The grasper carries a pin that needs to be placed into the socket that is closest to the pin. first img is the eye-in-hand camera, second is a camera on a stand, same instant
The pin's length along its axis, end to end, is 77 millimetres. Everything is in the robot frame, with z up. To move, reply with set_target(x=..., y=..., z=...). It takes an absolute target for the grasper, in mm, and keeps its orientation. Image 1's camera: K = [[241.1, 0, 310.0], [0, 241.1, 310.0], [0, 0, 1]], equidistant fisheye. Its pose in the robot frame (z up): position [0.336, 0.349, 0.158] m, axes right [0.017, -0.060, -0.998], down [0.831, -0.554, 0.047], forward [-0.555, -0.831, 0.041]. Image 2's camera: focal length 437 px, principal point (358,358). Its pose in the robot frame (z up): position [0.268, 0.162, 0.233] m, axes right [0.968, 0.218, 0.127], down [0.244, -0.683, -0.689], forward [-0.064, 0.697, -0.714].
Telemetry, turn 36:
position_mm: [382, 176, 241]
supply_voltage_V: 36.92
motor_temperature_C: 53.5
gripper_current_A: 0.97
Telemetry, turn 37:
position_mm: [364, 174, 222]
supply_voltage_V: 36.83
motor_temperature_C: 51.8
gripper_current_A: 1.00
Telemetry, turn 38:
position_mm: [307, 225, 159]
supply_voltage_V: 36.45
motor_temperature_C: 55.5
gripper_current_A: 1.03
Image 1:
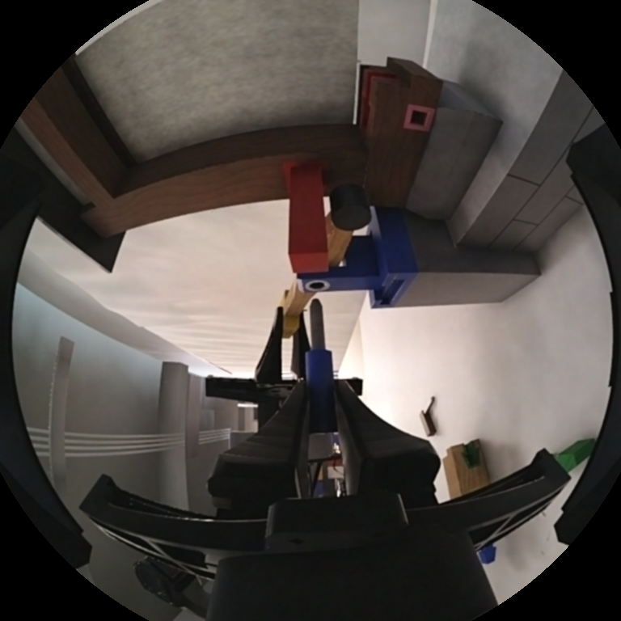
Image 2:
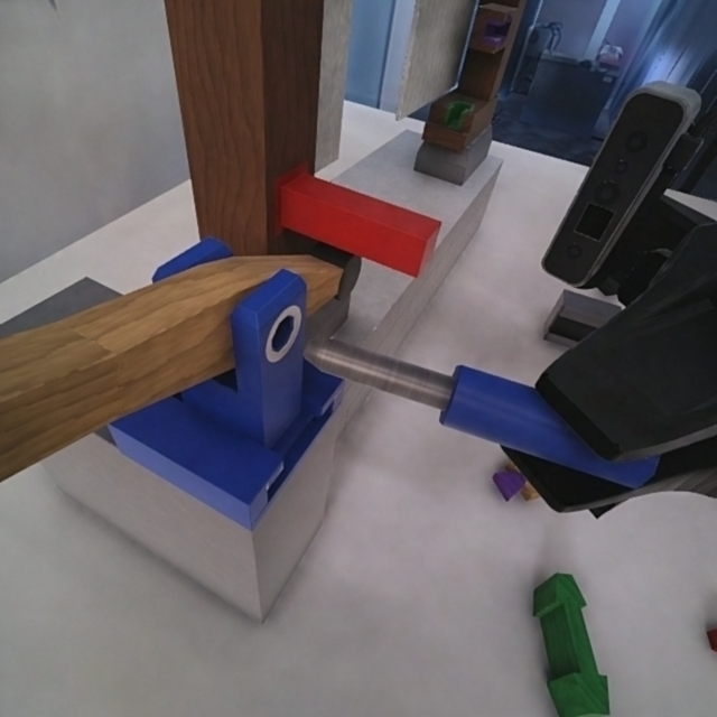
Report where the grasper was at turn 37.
[364, 174, 222]
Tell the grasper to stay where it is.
set_target(x=307, y=225, z=159)
